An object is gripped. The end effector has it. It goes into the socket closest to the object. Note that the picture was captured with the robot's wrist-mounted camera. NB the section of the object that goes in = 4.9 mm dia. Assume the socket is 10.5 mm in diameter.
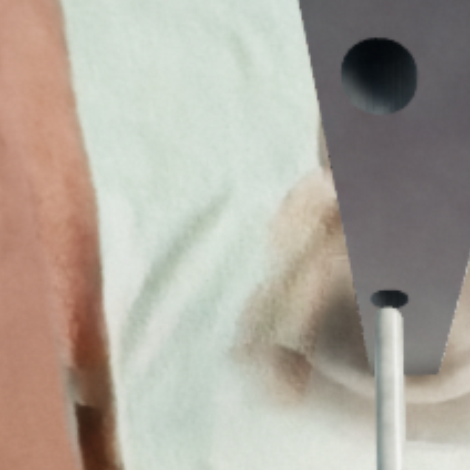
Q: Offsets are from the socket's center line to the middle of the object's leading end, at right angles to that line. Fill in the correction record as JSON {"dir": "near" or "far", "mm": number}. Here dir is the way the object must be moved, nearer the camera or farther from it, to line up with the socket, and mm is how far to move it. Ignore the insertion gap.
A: {"dir": "near", "mm": 9.2}
